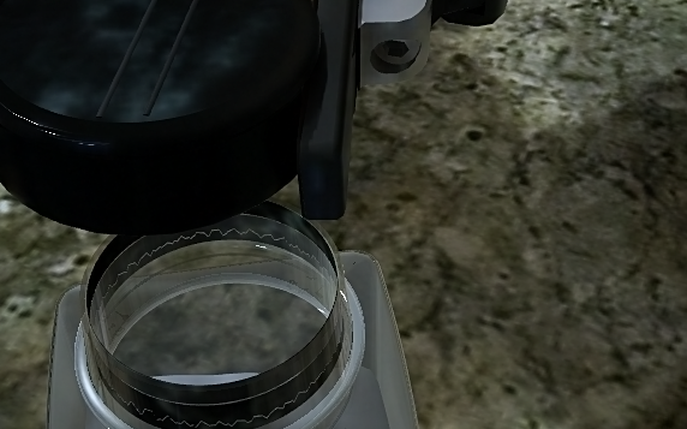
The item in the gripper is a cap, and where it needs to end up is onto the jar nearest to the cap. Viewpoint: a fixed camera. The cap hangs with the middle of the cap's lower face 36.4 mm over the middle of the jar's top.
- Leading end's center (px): [158, 120]
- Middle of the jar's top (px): [213, 283]
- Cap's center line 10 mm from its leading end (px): [151, 73]
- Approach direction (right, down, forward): [-0.04, 0.70, 0.72]
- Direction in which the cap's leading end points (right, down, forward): [-0.05, 0.72, 0.69]
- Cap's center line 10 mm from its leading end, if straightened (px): [150, 74]
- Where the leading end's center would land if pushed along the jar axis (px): [184, 264]
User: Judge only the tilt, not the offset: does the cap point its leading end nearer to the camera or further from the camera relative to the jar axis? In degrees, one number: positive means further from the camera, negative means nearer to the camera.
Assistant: -2
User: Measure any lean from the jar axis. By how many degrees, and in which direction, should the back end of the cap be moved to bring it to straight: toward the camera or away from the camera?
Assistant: 2°, toward the camera
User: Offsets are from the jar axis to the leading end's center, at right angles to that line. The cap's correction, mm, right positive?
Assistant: 5 mm
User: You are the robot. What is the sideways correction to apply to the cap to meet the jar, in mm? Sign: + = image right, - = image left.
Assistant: +5 mm
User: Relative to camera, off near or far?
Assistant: Far
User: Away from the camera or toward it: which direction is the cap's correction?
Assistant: Toward the camera.
